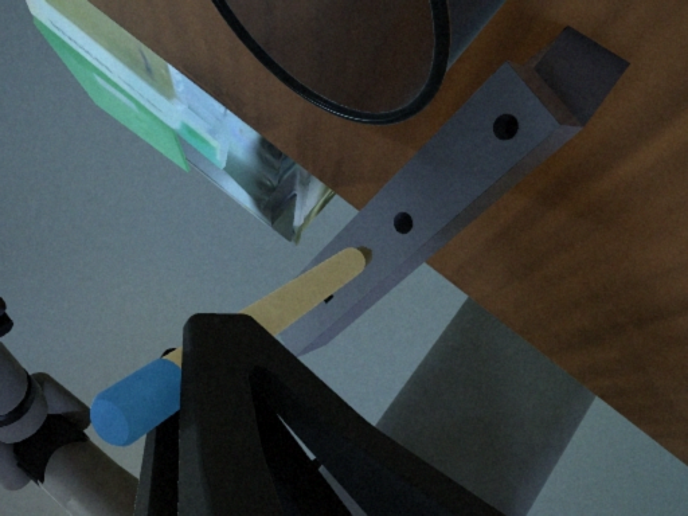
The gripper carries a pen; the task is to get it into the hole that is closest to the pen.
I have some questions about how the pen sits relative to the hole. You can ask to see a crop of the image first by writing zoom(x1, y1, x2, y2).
zoom(280, 140, 500, 360)
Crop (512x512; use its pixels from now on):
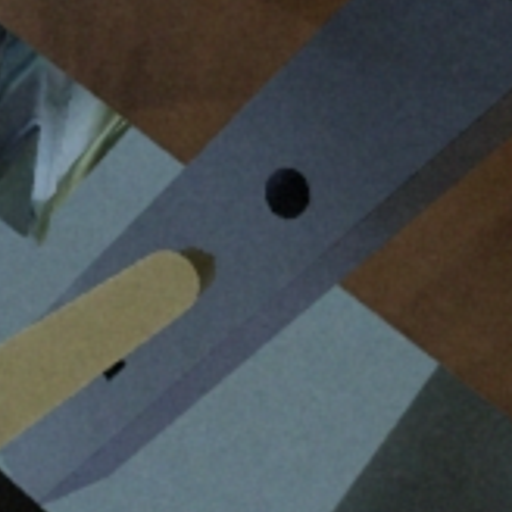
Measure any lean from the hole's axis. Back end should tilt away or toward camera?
away
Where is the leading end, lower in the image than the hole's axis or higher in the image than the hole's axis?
Lower
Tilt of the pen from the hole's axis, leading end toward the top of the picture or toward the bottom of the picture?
Up
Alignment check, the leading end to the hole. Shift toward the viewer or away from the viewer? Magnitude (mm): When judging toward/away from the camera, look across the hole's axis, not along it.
Away, 3 mm
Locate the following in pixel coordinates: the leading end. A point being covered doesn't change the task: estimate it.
(211, 258)
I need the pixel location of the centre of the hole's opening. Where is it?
(287, 193)
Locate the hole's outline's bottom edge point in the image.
(292, 219)
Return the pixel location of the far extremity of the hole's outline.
(265, 198)
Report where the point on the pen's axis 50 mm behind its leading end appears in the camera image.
(54, 364)
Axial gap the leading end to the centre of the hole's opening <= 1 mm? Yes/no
No
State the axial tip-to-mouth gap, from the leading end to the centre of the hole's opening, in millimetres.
28 mm
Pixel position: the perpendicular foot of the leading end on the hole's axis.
(186, 213)
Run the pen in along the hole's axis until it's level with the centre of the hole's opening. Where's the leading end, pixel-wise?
(309, 233)
